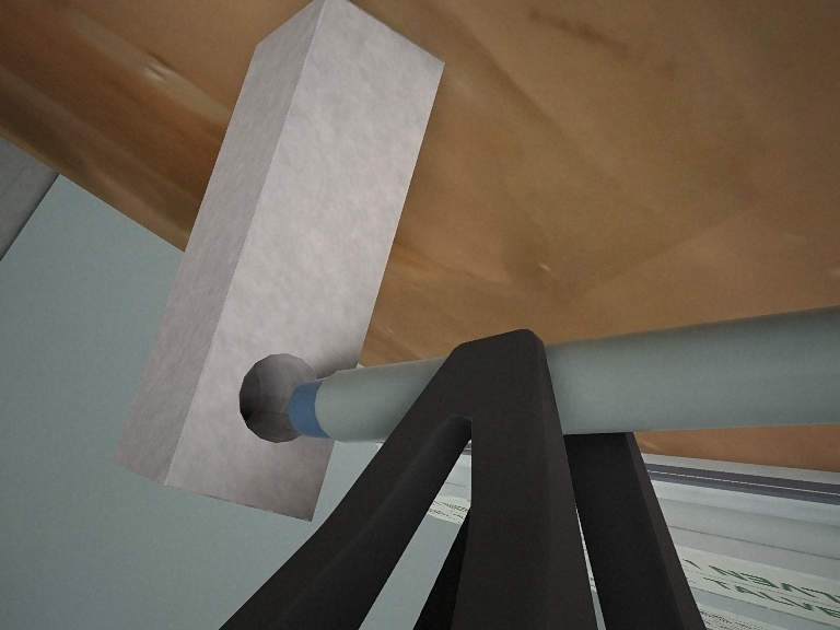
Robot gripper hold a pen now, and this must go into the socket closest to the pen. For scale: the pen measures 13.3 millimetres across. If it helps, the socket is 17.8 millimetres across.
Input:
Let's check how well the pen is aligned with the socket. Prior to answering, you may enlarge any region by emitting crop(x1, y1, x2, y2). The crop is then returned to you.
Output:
crop(160, 300, 420, 560)
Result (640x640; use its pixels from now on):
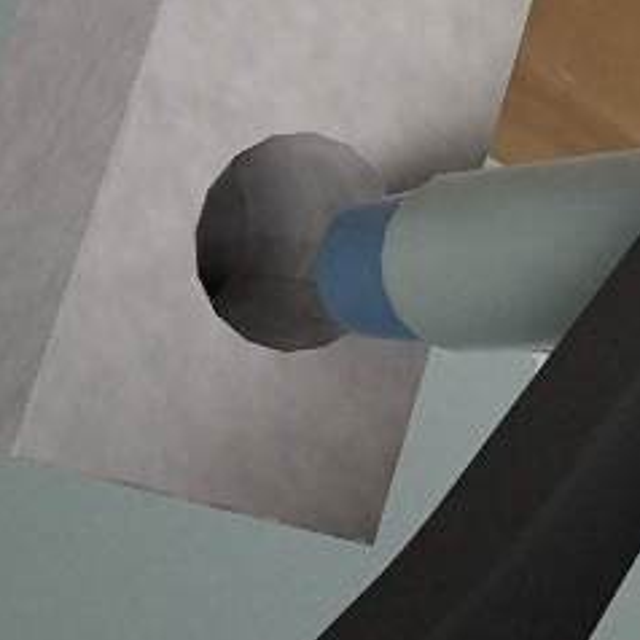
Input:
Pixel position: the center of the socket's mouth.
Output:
(299, 241)
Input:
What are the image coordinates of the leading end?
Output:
(371, 269)
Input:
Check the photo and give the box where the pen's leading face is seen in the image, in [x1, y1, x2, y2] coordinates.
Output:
[315, 201, 425, 338]
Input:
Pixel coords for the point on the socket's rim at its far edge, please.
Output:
(397, 254)
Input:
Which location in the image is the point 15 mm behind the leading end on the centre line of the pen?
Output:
(495, 259)
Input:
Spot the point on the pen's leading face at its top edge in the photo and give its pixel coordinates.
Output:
(375, 200)
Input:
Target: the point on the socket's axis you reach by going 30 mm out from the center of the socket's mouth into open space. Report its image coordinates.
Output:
(477, 262)
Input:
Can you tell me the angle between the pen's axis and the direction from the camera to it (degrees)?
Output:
37
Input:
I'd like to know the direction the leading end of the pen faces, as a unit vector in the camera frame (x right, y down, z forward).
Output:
[-0.70, 0.13, 0.70]
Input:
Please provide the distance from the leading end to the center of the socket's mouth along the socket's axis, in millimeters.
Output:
9
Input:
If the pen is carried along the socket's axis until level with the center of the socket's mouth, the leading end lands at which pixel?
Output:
(323, 263)
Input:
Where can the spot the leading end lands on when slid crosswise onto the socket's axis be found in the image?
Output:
(346, 247)
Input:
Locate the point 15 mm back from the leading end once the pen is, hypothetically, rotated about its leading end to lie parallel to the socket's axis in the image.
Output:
(463, 282)
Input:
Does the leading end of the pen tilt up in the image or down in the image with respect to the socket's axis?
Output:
Down
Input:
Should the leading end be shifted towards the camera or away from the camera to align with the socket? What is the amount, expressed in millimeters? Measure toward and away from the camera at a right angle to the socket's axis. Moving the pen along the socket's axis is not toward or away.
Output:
2 mm towards
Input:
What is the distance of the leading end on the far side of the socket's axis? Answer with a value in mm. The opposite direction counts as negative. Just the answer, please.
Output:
2
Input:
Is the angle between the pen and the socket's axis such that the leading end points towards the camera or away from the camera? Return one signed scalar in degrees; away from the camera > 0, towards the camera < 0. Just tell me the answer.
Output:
-10
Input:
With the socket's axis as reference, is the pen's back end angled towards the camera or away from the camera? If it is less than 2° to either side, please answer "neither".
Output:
Away
